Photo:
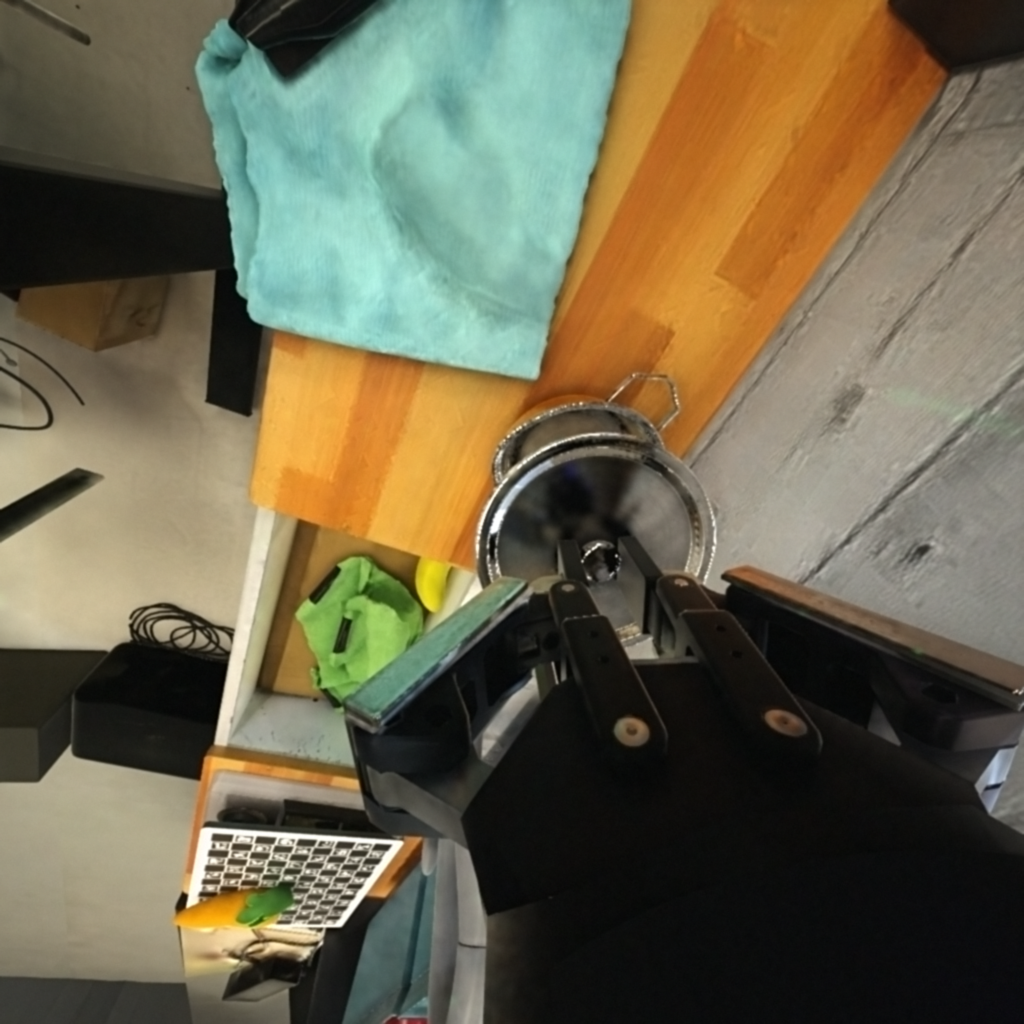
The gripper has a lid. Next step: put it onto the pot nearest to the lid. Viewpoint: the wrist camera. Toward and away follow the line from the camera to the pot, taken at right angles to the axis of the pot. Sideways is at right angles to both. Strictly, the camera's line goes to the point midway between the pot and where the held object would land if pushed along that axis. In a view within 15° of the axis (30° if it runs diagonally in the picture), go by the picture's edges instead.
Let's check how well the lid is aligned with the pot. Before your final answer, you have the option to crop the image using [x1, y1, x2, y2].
[320, 210, 770, 660]
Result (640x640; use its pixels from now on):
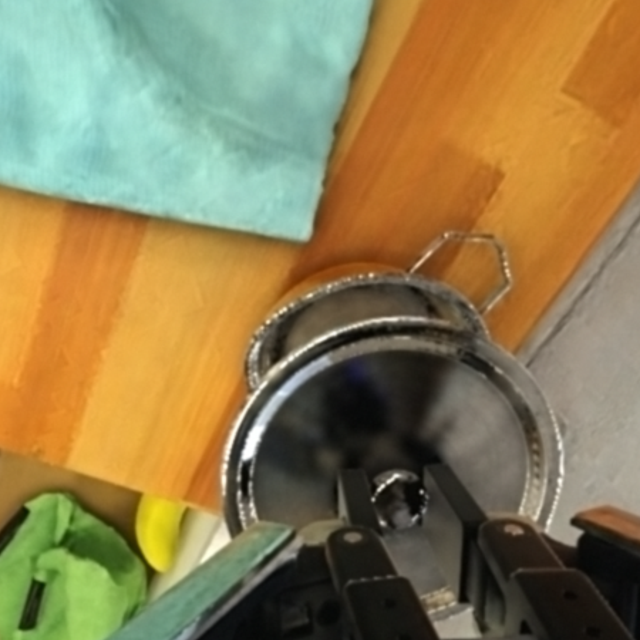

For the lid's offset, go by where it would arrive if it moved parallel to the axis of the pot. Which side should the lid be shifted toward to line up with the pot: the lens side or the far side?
the far side

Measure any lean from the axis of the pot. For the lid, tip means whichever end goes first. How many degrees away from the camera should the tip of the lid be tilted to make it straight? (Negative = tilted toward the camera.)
-13°

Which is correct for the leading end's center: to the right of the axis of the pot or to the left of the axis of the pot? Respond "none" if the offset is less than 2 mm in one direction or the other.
Left

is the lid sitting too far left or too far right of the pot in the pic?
too far left
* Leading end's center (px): (388, 484)
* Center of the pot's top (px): (369, 389)
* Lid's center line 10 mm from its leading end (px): (395, 499)
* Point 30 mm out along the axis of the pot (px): (384, 429)
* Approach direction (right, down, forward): [-0.05, -0.53, 0.84]
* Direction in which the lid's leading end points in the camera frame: [-0.01, -0.32, 0.95]
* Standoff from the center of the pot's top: 73 mm
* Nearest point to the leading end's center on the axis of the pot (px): (414, 505)
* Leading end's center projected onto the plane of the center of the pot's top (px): (349, 372)
